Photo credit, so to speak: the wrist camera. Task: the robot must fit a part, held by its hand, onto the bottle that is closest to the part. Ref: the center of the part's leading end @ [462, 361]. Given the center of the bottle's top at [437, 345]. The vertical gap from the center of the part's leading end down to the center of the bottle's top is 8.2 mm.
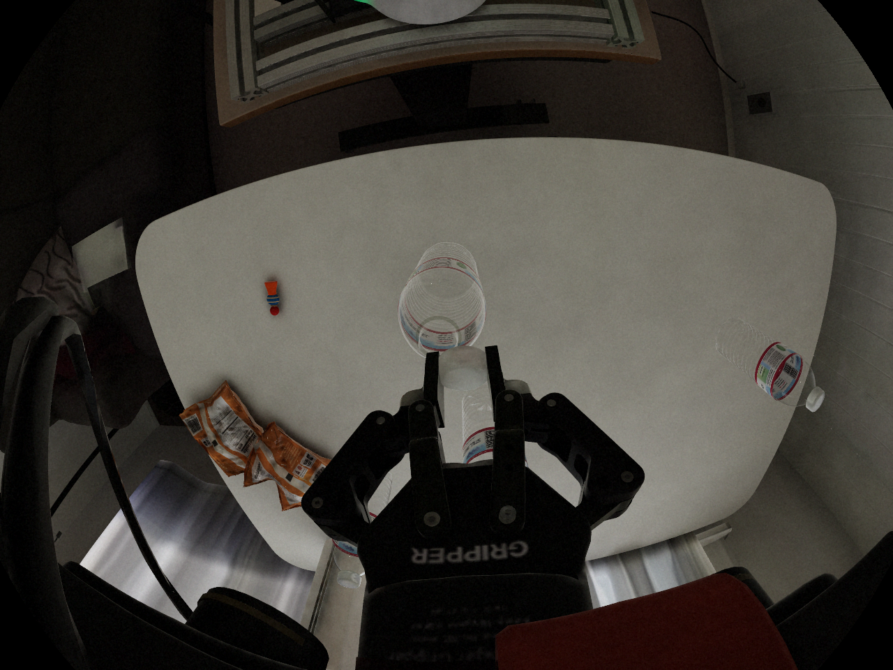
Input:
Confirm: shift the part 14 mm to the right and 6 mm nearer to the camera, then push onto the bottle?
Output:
Not yet. That move goes the wrong way. Swing the part's back end 3° to the left and 26° nearer to the camera, pivoting on its leading end. Shift the part 14 mm to the left and 6 mm nearer to the camera. Then guide it straight on.
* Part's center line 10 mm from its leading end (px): [463, 376]
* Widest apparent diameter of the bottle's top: 39 px
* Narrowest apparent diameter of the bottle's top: 35 px
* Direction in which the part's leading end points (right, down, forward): [-0.04, -0.76, 0.65]
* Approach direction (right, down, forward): [0.01, -0.39, 0.92]
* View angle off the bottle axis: 25°
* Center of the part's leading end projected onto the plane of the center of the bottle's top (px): [462, 354]
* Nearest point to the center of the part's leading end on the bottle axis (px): [437, 351]
